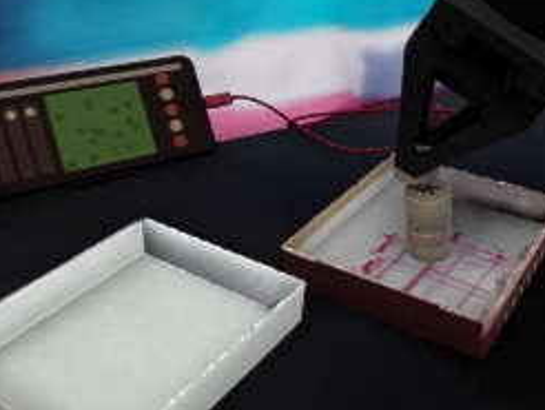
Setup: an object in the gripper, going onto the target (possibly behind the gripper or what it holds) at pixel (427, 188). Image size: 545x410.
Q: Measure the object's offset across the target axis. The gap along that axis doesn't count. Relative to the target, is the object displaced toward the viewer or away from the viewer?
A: Away from the viewer
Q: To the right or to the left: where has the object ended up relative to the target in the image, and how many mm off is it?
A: To the left, 6.2 mm
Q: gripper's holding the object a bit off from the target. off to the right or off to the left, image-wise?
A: to the left
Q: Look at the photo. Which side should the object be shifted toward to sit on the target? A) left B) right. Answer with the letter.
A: B
